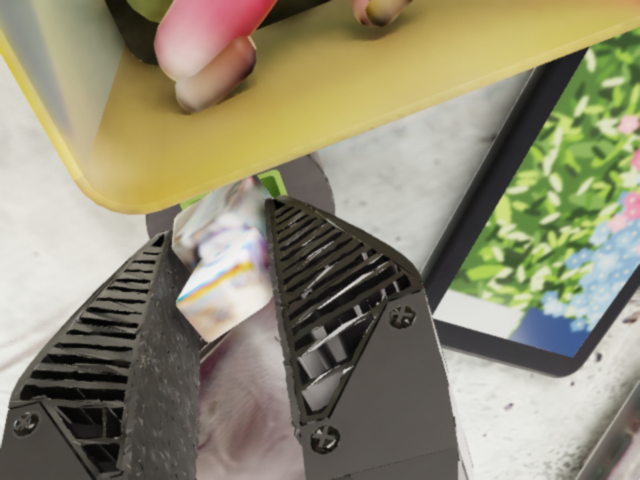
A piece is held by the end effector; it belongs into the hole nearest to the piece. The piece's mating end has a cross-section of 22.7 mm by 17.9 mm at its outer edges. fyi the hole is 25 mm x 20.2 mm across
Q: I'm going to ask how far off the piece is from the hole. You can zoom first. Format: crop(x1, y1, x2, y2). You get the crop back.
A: crop(30, 30, 380, 380)
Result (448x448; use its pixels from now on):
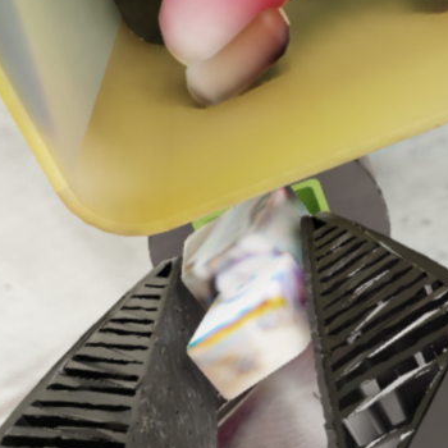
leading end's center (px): (259, 241)
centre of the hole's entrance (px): (271, 242)
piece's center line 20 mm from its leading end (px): (265, 283)
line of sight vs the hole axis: 28.4 degrees
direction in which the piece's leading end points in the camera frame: [-0.16, -0.38, 0.91]
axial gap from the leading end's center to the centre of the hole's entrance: 22.0 mm
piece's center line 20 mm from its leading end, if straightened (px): (264, 296)
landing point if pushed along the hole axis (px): (255, 192)
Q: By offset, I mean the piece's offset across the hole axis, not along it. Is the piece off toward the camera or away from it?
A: toward
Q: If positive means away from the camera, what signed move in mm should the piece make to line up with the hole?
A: +12.3 mm
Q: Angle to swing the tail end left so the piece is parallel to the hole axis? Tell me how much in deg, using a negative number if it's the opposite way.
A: 1.4
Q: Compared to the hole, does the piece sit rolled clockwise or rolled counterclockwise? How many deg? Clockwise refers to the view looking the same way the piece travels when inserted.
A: counterclockwise, 13.8 degrees
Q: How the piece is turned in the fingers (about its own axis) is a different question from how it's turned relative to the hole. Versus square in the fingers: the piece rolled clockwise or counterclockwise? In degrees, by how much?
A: counterclockwise, 13.6 degrees
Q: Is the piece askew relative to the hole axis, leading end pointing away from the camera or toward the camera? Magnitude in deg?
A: away, 7.2 degrees
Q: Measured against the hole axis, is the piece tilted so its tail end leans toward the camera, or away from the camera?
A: toward
